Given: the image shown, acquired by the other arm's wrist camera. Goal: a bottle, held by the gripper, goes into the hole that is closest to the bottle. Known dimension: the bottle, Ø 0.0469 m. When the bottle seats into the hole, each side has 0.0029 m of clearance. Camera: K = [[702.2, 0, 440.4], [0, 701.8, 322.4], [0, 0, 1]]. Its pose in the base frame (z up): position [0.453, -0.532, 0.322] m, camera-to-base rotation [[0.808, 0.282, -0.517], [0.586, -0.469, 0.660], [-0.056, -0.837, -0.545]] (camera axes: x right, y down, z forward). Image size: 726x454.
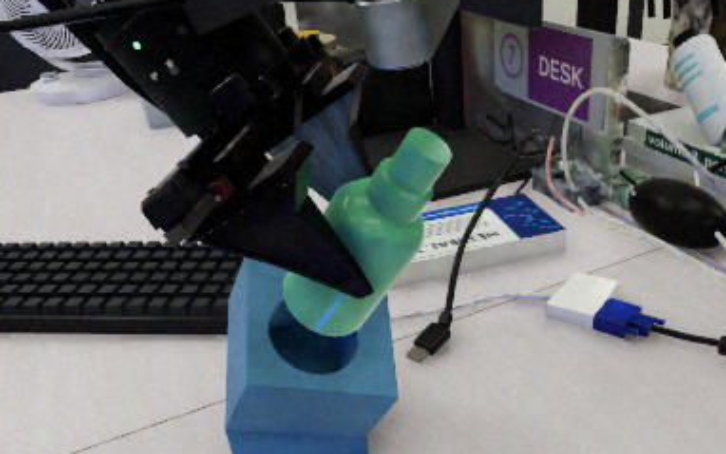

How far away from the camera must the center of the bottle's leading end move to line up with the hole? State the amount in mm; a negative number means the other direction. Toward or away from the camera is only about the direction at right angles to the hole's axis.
+6.5
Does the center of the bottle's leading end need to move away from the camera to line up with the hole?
yes
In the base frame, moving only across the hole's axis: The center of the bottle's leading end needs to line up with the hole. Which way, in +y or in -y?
+y
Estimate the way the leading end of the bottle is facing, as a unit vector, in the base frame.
[-0.58, -0.16, -0.80]
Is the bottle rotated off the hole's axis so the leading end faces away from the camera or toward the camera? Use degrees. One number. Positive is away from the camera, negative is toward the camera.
-8.4
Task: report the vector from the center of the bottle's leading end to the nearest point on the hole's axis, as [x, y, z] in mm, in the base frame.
[1.2, 7.6, -0.8]
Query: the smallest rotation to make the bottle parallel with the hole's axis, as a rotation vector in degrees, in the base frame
[7, 0, -5]
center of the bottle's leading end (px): x=323, y=301
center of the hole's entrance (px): x=314, y=333
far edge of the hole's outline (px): x=332, y=301
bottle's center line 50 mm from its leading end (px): x=366, y=239
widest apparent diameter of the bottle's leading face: 88 px
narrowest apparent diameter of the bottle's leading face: 60 px
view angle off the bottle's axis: 46.5°
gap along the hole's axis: 38.3 mm
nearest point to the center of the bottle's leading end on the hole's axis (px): x=335, y=297
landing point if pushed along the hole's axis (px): x=303, y=338
